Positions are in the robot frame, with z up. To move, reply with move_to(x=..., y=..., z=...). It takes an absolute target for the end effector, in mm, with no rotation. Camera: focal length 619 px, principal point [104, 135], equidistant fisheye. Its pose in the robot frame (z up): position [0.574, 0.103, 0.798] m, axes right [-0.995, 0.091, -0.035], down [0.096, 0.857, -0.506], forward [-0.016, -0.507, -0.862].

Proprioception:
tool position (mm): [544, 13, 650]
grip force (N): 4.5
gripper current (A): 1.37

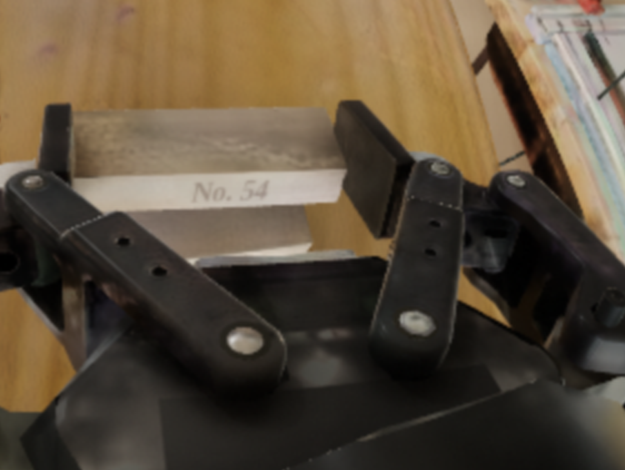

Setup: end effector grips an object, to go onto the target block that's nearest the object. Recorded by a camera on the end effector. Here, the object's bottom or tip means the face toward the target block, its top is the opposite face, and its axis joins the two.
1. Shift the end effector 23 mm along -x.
move_to(x=521, y=13, z=650)
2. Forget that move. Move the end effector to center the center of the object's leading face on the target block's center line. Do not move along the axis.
move_to(x=548, y=20, z=650)
